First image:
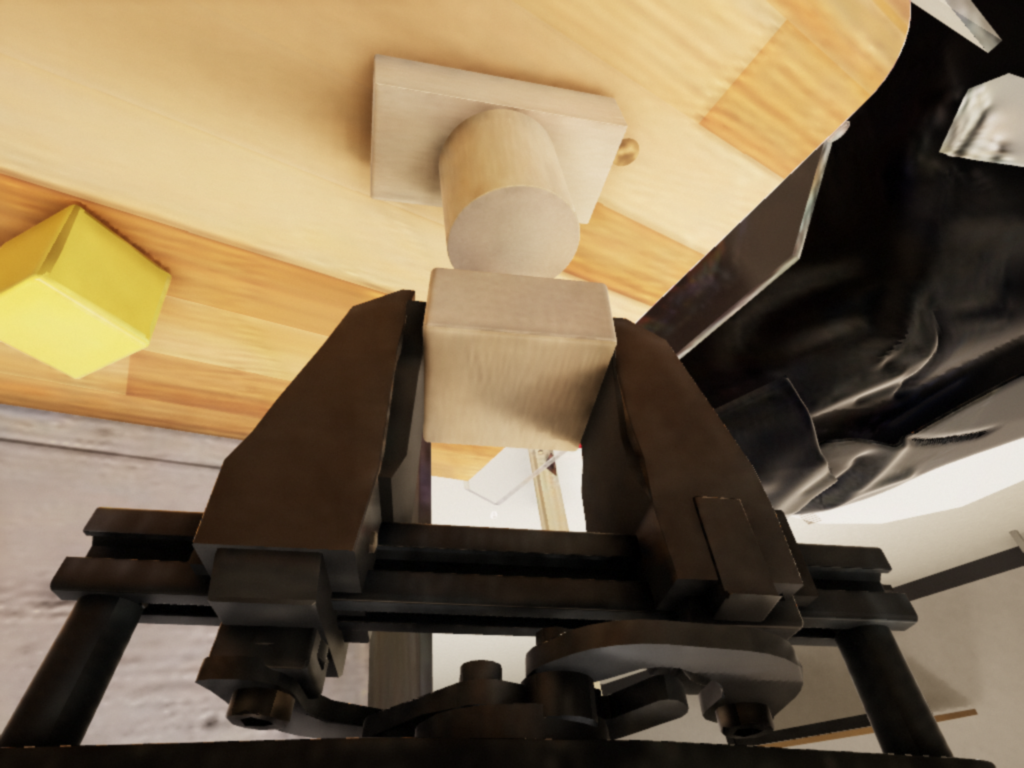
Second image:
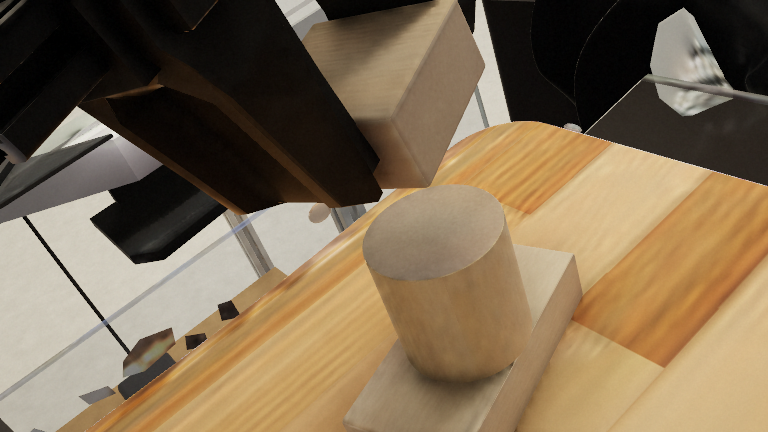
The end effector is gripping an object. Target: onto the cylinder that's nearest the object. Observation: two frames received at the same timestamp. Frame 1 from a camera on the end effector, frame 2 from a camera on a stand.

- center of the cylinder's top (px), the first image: [514, 245]
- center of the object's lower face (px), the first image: [510, 338]
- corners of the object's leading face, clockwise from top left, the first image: [431, 264], [608, 281], [571, 396], [429, 386]
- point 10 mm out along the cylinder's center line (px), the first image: [520, 276]
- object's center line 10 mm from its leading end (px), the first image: [510, 378]
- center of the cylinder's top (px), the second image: [431, 228]
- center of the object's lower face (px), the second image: [383, 130]
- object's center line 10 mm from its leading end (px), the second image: [358, 85]
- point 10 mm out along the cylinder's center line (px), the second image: [417, 189]
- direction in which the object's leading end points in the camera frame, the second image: [0.42, 0.66, 0.62]
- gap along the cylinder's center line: 26.8 mm
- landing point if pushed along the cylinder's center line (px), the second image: [424, 244]
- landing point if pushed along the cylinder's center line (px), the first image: [493, 246]
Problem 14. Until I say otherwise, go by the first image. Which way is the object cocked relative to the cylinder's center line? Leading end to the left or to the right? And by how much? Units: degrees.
7 degrees right
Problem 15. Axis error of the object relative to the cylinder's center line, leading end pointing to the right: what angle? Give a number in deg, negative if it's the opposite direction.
7
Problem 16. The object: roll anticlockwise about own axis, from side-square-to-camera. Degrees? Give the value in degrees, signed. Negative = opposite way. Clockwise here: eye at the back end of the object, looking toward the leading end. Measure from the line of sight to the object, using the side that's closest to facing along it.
-7
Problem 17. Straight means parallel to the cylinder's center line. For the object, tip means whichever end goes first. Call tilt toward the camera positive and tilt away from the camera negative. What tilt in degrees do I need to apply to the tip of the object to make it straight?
+6°
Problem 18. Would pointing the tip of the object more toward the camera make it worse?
No
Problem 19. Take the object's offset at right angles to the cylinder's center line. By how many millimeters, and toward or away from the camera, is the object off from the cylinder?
0.8 mm toward the camera.
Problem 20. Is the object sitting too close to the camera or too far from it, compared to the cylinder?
Too close
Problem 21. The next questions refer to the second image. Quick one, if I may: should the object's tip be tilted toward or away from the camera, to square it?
Toward
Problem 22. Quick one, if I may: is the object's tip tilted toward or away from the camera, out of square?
Away
